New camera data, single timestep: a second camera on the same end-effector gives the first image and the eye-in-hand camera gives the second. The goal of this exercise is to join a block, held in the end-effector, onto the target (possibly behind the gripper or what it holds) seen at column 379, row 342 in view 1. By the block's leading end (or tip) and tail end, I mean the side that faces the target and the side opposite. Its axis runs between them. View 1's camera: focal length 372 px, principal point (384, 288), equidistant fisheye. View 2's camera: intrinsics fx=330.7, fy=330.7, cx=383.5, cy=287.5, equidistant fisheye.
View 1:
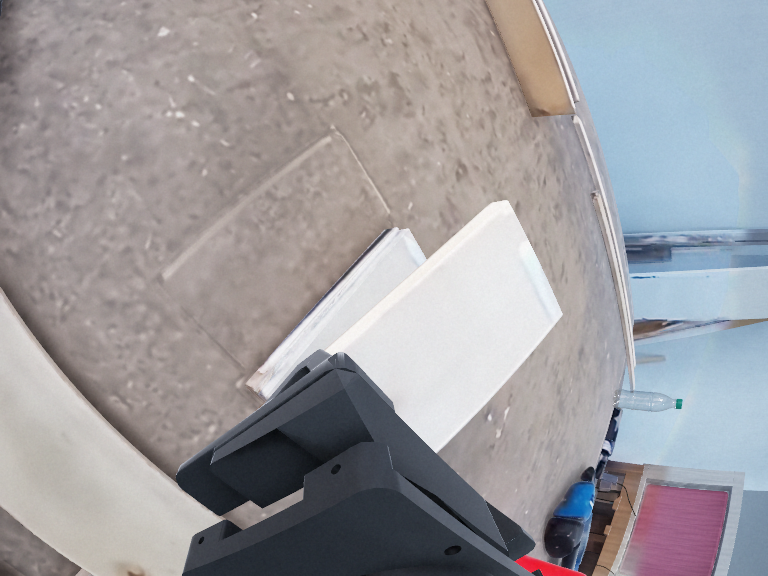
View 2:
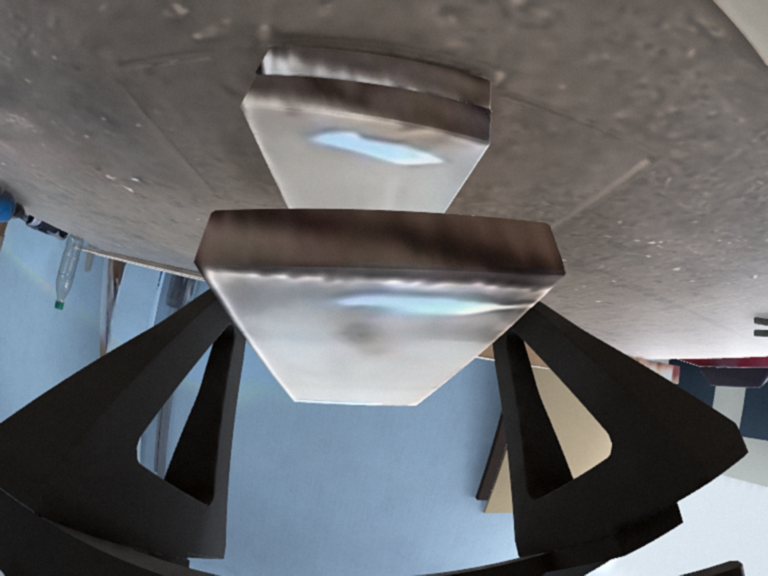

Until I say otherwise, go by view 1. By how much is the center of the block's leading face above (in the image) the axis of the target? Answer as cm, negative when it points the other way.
-0.40
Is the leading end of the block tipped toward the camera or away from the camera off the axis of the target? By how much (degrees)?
Away, 21°
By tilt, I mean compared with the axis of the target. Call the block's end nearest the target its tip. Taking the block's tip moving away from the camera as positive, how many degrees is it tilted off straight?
21°
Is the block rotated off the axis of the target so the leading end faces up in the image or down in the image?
Up
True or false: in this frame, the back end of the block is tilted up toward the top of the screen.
False
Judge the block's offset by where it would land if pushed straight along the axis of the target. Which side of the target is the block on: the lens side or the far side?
the lens side
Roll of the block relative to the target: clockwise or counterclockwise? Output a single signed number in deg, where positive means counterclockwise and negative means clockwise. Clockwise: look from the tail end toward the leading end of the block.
-1
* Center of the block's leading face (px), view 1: (427, 355)
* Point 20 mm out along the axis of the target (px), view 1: (401, 345)
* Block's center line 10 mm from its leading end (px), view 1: (437, 360)
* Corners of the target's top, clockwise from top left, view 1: (409, 226), (453, 305), (345, 469), (264, 396)
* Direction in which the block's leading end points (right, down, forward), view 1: [-0.37, -0.08, 0.92]
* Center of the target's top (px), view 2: (356, 213)
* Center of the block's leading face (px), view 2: (363, 339)
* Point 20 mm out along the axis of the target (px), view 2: (347, 251)
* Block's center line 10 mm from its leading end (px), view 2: (362, 362)
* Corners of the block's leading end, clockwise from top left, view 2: (207, 199), (549, 222), (416, 383), (294, 379)
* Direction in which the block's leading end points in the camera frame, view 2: [-0.01, -0.87, 0.49]
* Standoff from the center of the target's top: 5.91 cm
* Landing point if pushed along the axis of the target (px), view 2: (390, 206)
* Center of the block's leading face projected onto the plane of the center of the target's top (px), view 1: (352, 345)
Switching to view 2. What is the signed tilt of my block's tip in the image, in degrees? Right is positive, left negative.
-9°
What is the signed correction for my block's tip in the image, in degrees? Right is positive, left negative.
9°
